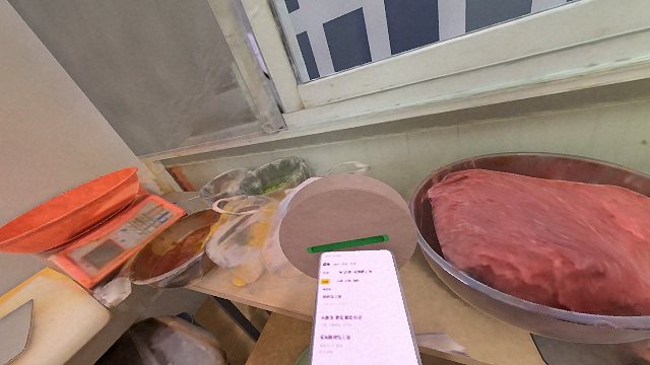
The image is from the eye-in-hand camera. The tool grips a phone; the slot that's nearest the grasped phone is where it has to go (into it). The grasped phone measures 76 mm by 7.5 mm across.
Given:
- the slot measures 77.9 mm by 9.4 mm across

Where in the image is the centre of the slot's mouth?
x=346, y=244
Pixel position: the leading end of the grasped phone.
x=355, y=251
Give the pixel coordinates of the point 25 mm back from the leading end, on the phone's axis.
x=357, y=271
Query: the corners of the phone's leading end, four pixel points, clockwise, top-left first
x=322, y=250, x=389, y=247, x=389, y=252, x=323, y=255
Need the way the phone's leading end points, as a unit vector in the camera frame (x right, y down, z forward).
[0.06, -0.52, 0.85]
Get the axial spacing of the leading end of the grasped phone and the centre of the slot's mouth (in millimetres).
2.5
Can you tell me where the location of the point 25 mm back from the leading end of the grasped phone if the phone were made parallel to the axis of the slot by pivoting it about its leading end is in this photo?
x=357, y=272
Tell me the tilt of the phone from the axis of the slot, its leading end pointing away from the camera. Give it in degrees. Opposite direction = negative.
1
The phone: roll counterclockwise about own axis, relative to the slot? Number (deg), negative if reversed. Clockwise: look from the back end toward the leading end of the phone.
-10
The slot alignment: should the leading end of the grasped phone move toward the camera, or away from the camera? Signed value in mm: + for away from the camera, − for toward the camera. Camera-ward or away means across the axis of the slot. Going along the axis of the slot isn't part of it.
-8.2
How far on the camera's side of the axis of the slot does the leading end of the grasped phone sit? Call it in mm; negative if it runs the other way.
-8.2
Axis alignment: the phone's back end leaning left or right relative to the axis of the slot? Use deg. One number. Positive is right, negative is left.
0
